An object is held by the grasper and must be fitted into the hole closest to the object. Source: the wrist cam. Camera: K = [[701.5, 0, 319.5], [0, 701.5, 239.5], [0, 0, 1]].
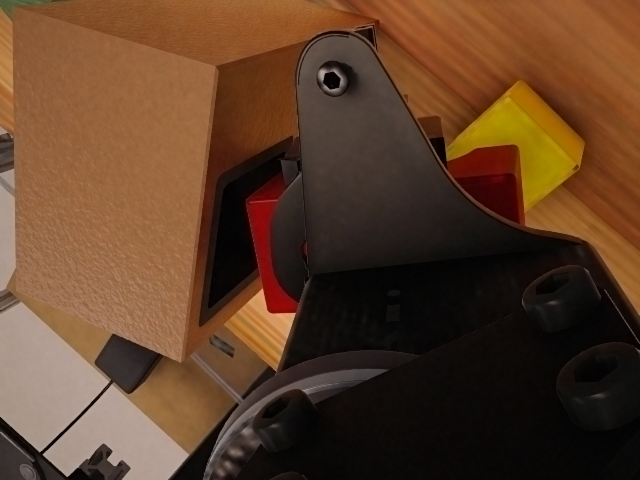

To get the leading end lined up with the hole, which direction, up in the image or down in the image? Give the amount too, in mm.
0.2 mm up
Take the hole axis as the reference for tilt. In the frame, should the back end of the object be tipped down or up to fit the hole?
down
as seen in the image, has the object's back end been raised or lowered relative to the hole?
it's been raised.
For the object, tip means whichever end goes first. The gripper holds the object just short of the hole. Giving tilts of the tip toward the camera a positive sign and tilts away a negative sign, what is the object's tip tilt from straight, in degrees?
-4.5°
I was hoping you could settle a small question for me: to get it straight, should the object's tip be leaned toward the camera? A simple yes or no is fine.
Yes
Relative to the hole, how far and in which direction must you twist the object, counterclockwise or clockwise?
Twist it 1.9° counterclockwise.
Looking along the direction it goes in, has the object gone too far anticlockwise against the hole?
No
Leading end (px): (275, 237)
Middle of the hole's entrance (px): (248, 227)
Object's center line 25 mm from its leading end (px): (370, 231)
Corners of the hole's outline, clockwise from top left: (223, 186), (286, 149), (267, 259), (207, 311)
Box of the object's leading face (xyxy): [242, 166, 302, 315]
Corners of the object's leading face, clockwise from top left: (242, 198), (284, 166), (302, 269), (266, 315)
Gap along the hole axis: 8.1 mm
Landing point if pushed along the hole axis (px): (247, 227)
